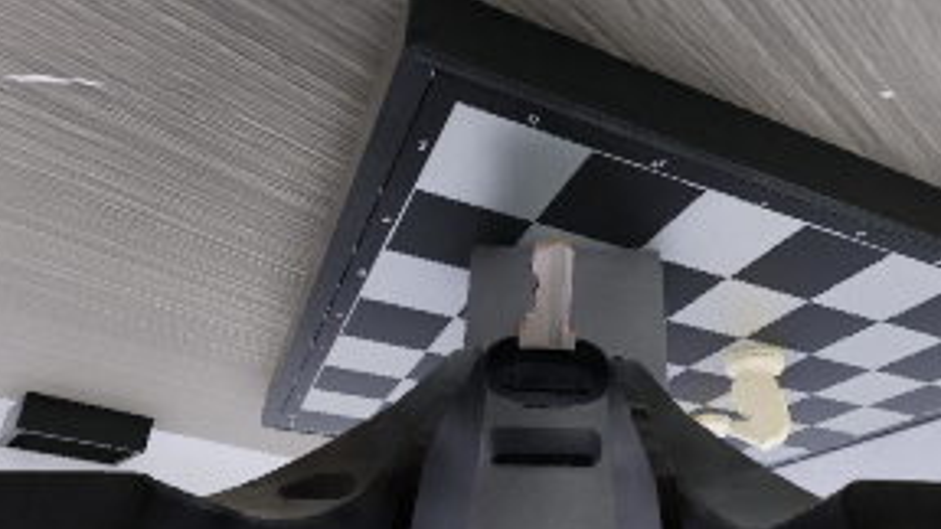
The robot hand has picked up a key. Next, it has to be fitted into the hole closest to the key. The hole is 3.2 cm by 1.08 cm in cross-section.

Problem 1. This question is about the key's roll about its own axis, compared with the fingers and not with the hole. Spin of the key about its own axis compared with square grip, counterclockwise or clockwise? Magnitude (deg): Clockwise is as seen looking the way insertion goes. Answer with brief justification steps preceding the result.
Across its leading end, its midline runs from [509, 395] to [582, 399]
Square in the fingers, that would run from [509, 396] to [582, 398]
So it's rolled about 2° clockwise
Answer: 2° clockwise
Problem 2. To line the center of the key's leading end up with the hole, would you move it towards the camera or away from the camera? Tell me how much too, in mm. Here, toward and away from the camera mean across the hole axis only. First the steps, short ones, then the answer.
Leading end at [545, 397], hole at [542, 446]
Gap along the axis ≈ 33.3 mm
Pushed straight in, it lands at [545, 439]
Its miss has a component of 6.8 px away from the camera
Scale that way ≈ 3.61 px/mm
Offset = 6.8 / 3.61 = 1.9 mm
Answer: 1.9 mm towards
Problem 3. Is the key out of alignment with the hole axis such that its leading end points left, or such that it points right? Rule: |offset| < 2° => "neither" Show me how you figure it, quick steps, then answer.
Leading end at [545, 397]
50 mm back along its center line: [548, 287]
If it were straight, that would be at [548, 294]
The difference has a component of 0.1 px right
At about 6.12 px/mm, that's 0.1 / 6.12 = 0.0 mm
Its rear end leans asin(0.0 / 50) = 0° that way
Answer: neither
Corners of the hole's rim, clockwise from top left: [484, 425], [601, 428], [602, 467], [482, 464]
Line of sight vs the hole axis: 16°
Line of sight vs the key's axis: 21°
